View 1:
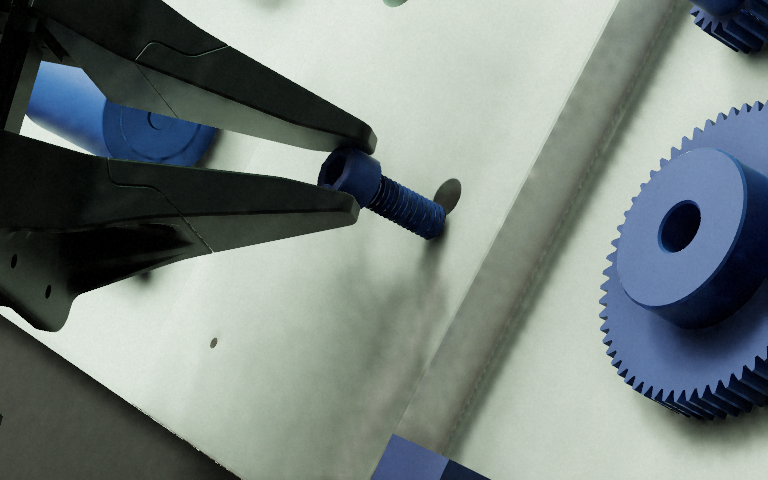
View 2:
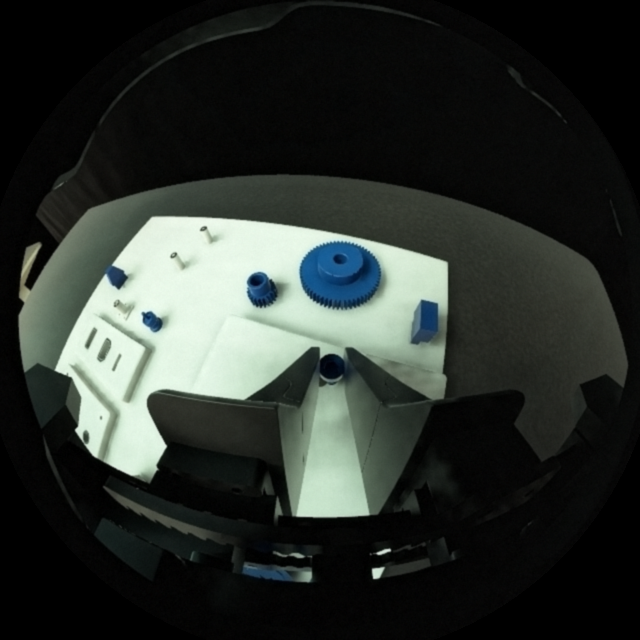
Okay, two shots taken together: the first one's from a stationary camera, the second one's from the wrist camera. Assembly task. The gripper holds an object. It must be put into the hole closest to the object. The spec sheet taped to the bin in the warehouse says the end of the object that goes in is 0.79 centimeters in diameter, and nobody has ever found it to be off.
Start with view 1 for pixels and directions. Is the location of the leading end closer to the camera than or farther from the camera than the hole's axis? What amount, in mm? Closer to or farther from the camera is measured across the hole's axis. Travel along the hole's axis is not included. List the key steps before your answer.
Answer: View 1: leading end at [435, 223], hole at [446, 197]
View 2: leading end at [331, 378], hole at [320, 379]
Let g be the gap along the axis, d the offset away from view 1's camera, and s the offset downward in view 1
s ≈ 6.0 mm
In view 1 it looks -0.6 mm out along the axis: 0.83 g + 0.56 d = -0.6
In view 2 it looks -0.7 mm out along the axis: 0.24 g - 0.83 d - 0.5 s = -0.7
Solving: g = 1.0 mm, d = -2.5 mm
Answer: closer, 2.5 mm
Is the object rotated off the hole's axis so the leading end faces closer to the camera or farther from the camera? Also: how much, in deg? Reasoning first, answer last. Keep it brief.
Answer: If it were straight, the object would be seen about 56° from end-on
It's seen about 59° from end-on
Its tail end leans 59 - 56 = 3° farther from the camera, so its leading end points closer to the camera
Answer: closer, 3°
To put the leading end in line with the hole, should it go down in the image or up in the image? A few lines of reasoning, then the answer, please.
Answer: Leading end at [435, 223], hole at [446, 197]
Gap along the axis ≈ 0.9 mm
Pushed straight in, it lands at [438, 225]
Its miss has a component of 27.9 px down in the image
Scale that way ≈ 4.66 px/mm
Offset = 27.9 / 4.66 = 6.0 mm
Answer: up
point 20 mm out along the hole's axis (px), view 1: [377, 159]
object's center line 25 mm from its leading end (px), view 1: [345, 175]
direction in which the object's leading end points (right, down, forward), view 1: [0.76, 0.40, 0.51]
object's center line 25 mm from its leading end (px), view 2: [331, 367]
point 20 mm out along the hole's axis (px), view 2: [318, 369]
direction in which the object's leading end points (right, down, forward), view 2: [0.05, 0.43, 0.90]
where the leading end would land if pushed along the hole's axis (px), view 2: [331, 378]
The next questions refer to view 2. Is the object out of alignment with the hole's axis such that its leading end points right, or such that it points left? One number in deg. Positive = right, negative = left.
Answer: 0
